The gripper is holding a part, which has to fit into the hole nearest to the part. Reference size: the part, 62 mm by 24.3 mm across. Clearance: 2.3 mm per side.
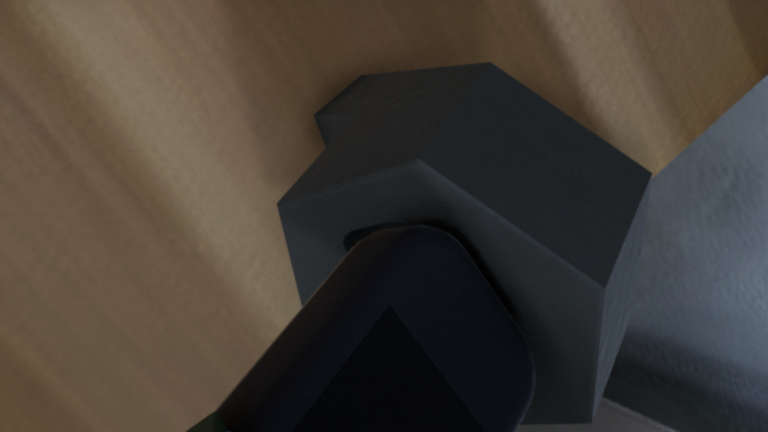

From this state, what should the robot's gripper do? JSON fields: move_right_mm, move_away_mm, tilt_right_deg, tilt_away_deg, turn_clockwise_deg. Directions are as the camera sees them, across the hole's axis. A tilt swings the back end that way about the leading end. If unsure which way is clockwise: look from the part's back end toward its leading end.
{"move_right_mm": -5.7, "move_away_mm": 22.8, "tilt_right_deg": 4, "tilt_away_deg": -8, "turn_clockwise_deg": 0}
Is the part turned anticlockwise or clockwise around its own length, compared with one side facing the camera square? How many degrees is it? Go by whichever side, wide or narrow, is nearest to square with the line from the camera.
clockwise, 35°
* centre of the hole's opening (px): (432, 314)
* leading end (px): (470, 290)
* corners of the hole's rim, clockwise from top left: (334, 235), (408, 216), (528, 391), (451, 395)
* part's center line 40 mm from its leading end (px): (388, 407)
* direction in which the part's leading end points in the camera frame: [0.54, -0.65, 0.53]
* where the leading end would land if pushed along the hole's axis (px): (475, 280)
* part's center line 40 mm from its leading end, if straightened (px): (404, 405)
